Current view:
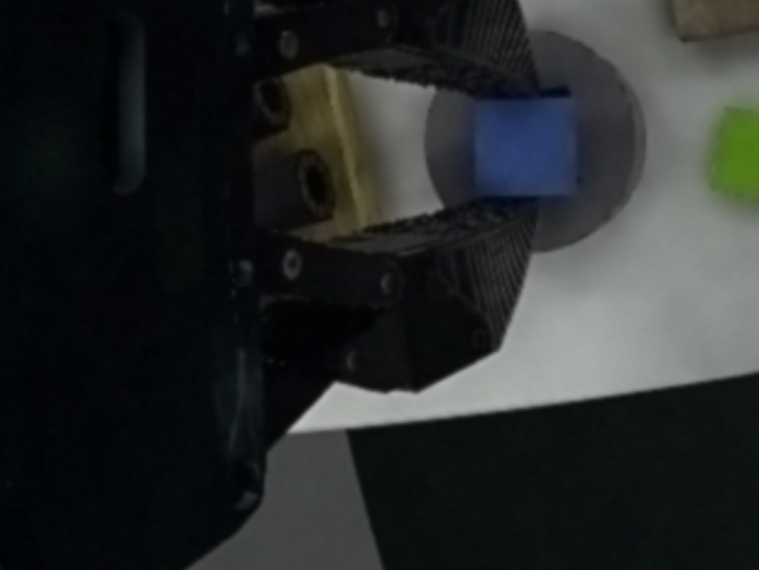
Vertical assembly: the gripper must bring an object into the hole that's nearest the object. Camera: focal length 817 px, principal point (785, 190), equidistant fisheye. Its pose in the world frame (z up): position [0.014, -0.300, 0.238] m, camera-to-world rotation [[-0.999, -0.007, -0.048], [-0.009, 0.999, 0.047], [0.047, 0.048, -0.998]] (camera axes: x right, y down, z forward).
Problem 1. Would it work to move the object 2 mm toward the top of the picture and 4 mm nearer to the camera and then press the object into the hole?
Not yet. That move goes the wrong way. Turn the object 6 deg anticlockwise, as seen from its rear end. Move the object 2 mm toward the top of the picture and 4 mm further from the camera. Then guide it straight in.
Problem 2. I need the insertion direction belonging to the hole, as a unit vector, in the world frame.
[0.00, 0.00, -1.00]
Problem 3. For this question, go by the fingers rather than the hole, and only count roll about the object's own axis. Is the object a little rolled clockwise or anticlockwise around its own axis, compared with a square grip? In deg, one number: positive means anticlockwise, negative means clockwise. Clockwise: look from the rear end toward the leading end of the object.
1
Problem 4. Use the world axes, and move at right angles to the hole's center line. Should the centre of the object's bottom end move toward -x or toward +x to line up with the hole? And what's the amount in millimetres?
4 mm +x
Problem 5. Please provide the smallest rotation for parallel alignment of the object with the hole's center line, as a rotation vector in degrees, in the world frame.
[1, 0, 0]
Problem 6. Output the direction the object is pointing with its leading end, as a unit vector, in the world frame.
[0.01, -0.01, -1.00]
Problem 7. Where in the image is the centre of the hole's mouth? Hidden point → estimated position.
(526, 141)
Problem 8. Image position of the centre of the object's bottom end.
(532, 147)
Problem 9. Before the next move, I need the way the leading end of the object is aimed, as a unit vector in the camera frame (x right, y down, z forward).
[-0.05, -0.06, 1.00]
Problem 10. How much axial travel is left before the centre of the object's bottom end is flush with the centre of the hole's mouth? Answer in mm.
Hard to tell from this far: roughly 2 to 26 mm. A closer look would settle it.
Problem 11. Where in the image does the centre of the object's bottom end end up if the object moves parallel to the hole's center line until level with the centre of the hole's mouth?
(538, 147)
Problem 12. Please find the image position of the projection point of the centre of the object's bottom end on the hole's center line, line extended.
(519, 141)
